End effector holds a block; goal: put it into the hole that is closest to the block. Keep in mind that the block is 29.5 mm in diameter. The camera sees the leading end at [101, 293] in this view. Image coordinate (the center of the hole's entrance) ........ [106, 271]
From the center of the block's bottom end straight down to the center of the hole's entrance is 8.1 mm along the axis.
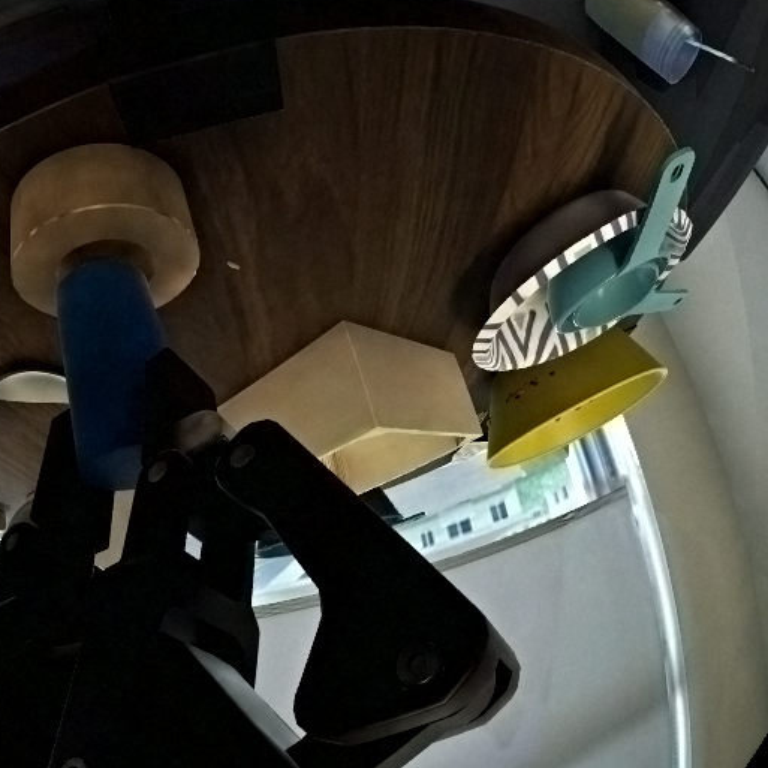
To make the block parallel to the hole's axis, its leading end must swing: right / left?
Right
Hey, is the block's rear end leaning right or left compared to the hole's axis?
Right
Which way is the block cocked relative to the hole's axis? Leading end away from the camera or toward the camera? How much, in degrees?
6° away
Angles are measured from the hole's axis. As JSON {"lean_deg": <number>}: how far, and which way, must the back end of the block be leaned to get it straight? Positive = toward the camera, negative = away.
{"lean_deg": -6}
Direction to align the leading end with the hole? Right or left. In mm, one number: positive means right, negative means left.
2
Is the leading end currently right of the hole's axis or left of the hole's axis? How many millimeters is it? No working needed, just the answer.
2 mm left
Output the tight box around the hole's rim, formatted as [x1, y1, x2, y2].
[56, 239, 155, 300]
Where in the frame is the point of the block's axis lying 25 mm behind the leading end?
[115, 358]
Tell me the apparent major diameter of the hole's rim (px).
100
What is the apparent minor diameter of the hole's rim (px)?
60
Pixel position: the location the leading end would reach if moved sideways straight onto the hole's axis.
[108, 292]
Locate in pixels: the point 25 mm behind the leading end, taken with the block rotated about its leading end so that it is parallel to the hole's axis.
[109, 364]
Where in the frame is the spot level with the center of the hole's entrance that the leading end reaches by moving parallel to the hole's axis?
[99, 272]
